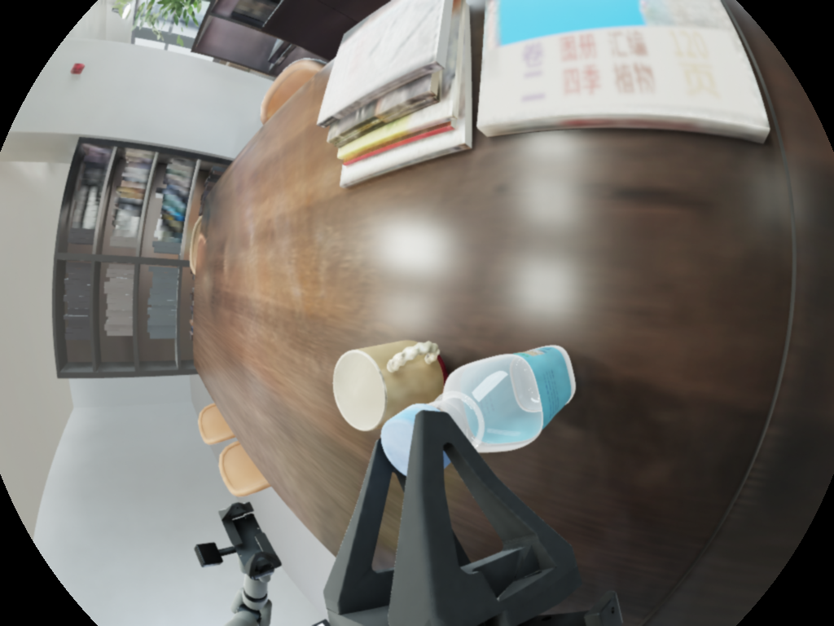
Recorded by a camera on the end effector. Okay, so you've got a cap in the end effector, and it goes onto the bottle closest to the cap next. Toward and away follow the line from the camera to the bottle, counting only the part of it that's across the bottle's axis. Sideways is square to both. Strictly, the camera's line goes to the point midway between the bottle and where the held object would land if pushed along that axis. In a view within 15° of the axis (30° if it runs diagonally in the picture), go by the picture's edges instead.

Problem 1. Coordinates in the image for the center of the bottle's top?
(434, 432)
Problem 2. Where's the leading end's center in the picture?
(429, 434)
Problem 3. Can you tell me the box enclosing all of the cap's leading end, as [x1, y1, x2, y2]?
[401, 403, 460, 463]
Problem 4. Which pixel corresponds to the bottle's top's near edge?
(456, 422)
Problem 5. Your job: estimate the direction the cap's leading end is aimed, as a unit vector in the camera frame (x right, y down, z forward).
[0.59, -0.18, 0.79]
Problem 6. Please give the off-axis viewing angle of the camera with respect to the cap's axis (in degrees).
47 degrees
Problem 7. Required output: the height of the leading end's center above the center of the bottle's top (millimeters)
4.7 mm
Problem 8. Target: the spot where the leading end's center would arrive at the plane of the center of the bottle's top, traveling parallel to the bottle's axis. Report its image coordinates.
(436, 431)
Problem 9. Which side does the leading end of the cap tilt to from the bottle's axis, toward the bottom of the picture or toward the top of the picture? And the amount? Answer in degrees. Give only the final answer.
up, 12 degrees
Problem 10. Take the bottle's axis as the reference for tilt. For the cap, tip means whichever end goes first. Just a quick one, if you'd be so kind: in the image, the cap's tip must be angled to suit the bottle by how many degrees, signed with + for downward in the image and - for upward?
+12°
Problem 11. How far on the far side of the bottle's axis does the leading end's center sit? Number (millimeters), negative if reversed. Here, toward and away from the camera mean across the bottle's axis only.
-0.8
